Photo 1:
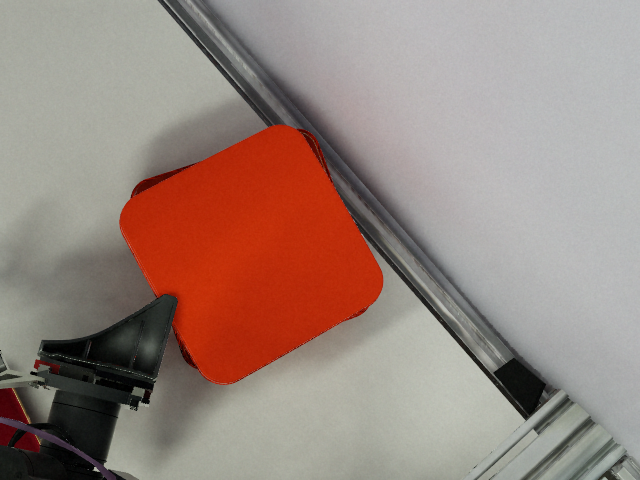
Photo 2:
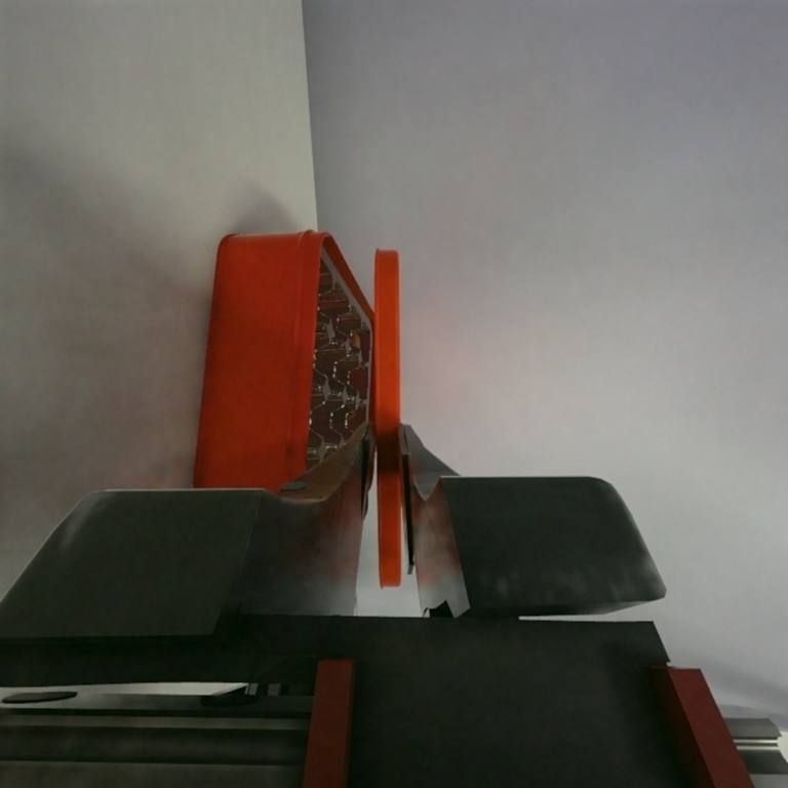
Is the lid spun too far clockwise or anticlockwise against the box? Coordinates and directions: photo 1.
anticlockwise
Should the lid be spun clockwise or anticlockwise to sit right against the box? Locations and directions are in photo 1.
clockwise
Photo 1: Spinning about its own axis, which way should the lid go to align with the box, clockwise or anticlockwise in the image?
It should go clockwise.
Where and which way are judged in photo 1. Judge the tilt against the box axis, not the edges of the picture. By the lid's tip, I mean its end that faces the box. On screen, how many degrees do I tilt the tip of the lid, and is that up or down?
5°, up
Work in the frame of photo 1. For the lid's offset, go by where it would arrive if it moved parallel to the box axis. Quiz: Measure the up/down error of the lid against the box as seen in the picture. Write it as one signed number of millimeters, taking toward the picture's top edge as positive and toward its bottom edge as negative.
-8 mm
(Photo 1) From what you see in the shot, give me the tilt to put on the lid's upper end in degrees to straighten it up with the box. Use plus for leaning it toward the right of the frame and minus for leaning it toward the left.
-6°
